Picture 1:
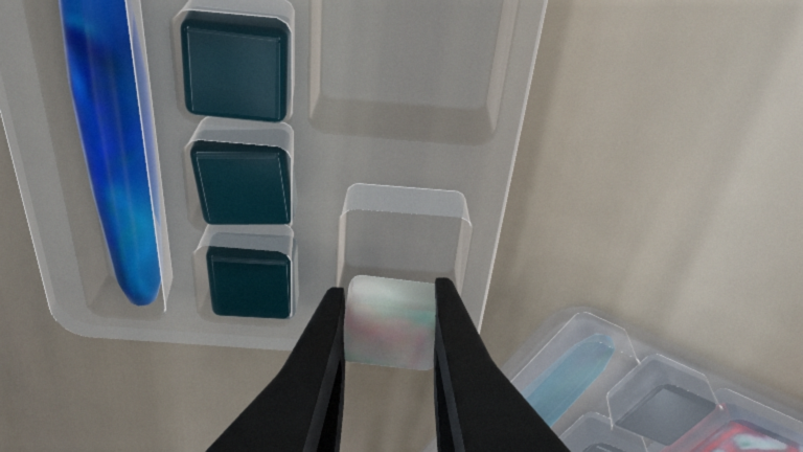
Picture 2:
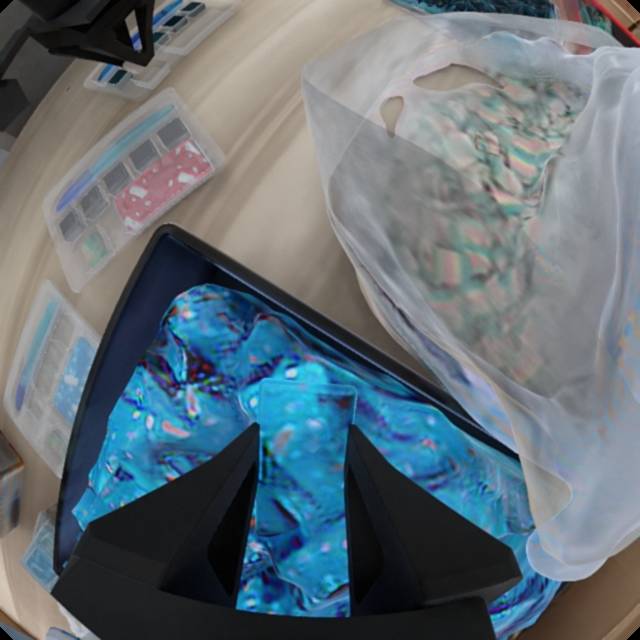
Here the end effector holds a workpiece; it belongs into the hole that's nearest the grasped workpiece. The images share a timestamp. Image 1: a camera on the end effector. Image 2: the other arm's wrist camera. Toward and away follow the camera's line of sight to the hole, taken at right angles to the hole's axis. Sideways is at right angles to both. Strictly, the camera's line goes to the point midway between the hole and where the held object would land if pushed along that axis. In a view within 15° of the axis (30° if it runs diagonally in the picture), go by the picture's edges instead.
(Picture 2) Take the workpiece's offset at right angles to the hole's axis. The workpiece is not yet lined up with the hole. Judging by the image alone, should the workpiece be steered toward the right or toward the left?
Toward the right
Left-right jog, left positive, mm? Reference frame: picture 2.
-4.0 mm
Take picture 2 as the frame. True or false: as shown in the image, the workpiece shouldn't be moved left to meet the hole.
True
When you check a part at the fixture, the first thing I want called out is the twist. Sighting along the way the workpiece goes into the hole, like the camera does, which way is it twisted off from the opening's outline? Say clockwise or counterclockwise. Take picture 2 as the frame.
clockwise
